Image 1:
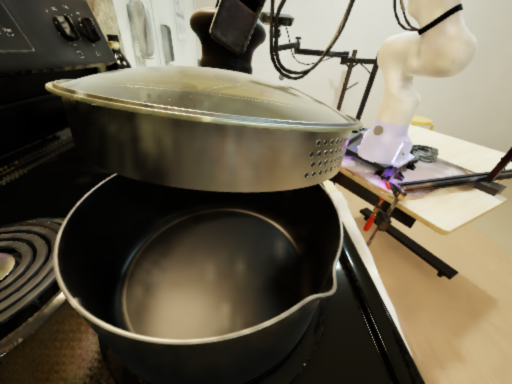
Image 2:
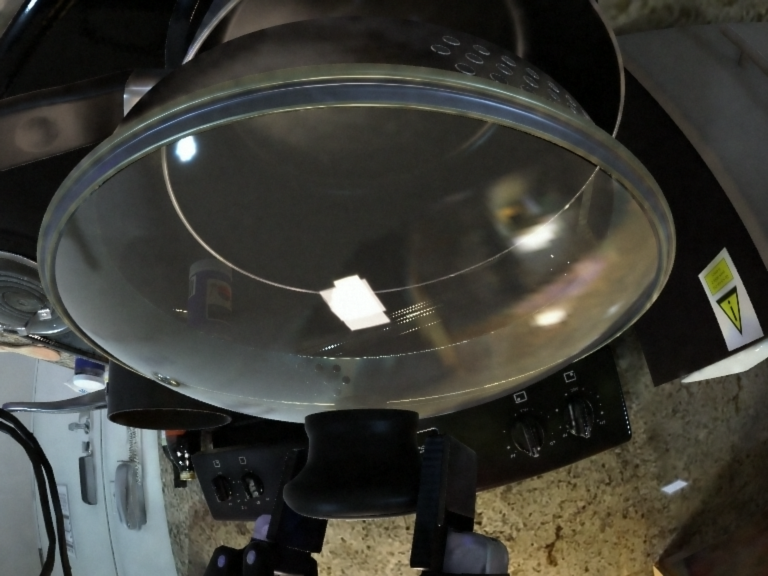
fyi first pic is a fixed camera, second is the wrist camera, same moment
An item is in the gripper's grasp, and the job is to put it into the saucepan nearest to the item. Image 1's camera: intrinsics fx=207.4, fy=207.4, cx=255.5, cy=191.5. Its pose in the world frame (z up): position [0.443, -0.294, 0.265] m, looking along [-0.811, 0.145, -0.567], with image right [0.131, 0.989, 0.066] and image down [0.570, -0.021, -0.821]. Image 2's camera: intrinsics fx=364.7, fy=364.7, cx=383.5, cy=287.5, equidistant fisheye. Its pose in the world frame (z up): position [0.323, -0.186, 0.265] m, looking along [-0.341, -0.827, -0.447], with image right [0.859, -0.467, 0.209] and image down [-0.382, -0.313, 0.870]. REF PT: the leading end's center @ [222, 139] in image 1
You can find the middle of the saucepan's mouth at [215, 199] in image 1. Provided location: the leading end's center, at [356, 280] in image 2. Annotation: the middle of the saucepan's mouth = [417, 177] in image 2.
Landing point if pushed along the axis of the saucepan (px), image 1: [223, 178]
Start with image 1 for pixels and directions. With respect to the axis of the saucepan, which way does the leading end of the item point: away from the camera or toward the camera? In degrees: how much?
Toward, 7°
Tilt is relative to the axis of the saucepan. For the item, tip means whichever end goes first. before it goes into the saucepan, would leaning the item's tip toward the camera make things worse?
yes
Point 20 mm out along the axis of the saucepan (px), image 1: [214, 178]
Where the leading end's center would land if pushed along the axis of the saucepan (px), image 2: [341, 205]
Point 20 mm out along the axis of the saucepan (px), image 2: [431, 212]
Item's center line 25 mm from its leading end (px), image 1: [224, 109]
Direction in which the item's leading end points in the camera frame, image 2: [-0.06, -0.88, 0.47]
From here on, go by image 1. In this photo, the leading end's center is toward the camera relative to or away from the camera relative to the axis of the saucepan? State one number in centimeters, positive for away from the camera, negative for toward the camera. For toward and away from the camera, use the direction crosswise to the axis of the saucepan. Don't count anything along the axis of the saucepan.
3.4
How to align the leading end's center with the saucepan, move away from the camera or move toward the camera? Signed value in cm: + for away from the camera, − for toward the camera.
-3.4
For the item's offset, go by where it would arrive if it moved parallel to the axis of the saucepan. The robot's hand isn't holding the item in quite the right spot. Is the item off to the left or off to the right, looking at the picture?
It's off to the right.
